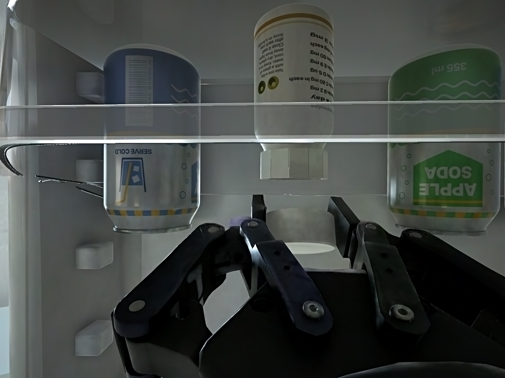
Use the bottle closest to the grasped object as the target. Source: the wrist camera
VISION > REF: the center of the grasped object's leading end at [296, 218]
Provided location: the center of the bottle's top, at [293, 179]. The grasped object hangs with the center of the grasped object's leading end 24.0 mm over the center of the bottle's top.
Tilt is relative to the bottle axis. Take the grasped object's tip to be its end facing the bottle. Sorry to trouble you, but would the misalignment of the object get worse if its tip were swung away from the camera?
Yes

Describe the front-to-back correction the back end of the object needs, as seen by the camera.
Leaning away from the camera

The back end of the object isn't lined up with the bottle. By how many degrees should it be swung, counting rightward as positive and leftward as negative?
-3°

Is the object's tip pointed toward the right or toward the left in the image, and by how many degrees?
Toward the left, 3°

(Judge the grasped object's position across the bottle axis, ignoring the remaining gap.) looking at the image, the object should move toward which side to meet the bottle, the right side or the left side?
the left side

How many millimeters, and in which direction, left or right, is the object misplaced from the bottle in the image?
2.4 mm, right

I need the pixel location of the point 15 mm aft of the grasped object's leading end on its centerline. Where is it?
[297, 242]

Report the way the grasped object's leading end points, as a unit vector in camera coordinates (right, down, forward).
[0.03, -0.93, 0.37]

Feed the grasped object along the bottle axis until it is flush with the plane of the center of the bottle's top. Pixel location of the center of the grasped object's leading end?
[297, 179]
